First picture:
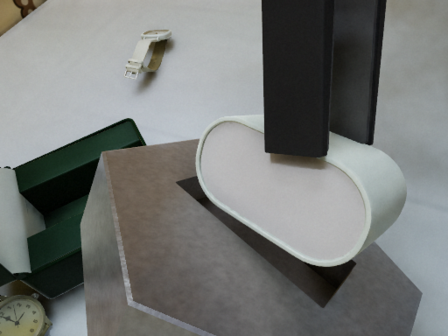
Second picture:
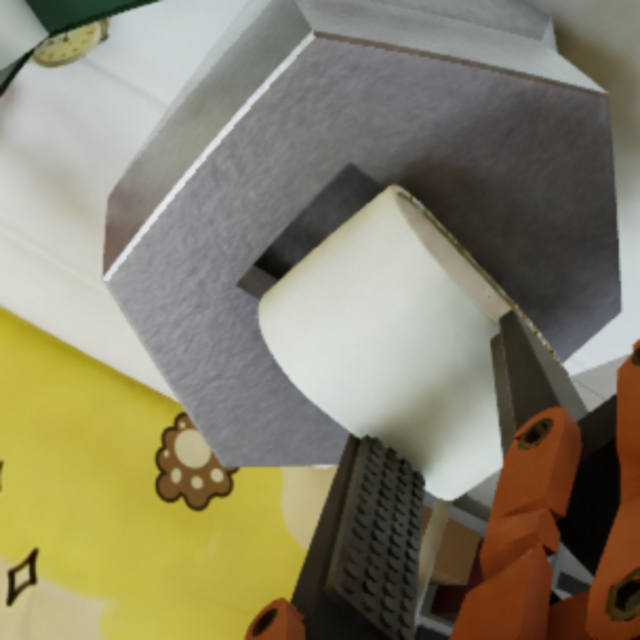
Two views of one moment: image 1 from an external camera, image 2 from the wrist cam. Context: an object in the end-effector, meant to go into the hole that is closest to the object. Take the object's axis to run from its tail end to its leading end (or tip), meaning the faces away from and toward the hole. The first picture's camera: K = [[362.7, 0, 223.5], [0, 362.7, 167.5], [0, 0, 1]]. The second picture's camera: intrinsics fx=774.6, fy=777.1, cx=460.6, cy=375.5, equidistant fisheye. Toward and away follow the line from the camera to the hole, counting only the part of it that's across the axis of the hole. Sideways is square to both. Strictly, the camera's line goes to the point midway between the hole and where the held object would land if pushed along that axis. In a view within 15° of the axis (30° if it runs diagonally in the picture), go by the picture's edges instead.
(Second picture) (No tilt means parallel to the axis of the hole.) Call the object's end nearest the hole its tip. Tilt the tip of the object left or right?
Left
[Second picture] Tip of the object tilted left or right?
Right
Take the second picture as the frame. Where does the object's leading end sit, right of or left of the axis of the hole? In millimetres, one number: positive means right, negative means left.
3.3
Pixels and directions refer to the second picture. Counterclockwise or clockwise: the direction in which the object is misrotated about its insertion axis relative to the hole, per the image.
clockwise
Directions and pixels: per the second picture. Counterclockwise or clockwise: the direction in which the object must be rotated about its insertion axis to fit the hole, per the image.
counterclockwise
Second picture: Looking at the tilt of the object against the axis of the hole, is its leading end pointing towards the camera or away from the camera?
Away
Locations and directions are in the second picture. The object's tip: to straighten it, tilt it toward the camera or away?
Toward, by 9.8°.
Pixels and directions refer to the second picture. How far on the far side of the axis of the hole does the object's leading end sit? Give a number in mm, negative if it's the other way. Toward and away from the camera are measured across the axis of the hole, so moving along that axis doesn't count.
3.4
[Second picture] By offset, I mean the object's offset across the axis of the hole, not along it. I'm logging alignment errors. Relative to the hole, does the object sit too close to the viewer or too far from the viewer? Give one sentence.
It sits too far from the viewer.
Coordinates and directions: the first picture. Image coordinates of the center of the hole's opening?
(267, 223)
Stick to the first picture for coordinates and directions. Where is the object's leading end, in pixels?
(282, 219)
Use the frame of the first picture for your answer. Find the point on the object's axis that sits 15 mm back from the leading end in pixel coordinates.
(293, 188)
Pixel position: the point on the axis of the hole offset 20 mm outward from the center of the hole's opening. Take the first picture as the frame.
(288, 186)
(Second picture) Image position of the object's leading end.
(416, 311)
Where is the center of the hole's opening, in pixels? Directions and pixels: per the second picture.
(396, 296)
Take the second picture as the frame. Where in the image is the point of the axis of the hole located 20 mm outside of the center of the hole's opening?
(417, 342)
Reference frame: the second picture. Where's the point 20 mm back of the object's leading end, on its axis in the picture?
(429, 352)
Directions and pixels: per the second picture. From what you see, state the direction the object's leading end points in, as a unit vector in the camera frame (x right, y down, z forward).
[-0.20, -0.58, 0.79]
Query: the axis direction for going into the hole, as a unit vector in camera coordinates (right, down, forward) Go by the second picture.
[-0.33, -0.66, 0.68]
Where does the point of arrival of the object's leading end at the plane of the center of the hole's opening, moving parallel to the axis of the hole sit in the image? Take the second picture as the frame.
(411, 299)
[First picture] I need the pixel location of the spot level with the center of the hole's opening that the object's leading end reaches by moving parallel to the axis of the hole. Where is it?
(276, 228)
